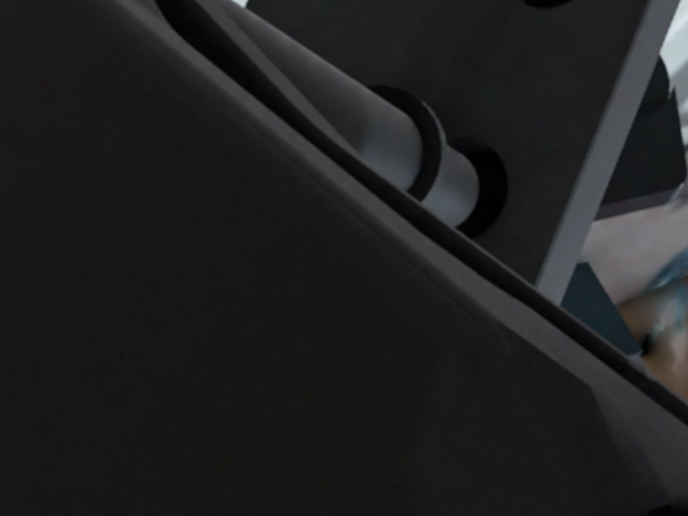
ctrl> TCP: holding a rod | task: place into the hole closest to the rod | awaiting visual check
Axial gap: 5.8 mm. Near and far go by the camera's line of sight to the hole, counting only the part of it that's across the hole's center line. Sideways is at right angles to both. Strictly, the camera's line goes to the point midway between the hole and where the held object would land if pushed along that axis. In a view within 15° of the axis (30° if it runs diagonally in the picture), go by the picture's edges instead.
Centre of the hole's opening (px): (457, 189)
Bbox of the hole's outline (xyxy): [409, 138, 507, 242]
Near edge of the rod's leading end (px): (474, 207)
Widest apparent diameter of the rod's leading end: 84 px
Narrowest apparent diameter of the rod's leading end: 77 px
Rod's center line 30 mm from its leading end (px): (372, 154)
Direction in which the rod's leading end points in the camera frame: [0.29, 0.16, 0.94]
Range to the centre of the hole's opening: 20.4 cm
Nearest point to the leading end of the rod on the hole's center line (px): (443, 182)
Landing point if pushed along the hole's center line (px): (452, 197)
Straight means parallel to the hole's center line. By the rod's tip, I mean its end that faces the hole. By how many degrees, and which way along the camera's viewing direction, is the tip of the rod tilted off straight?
7° away from the camera
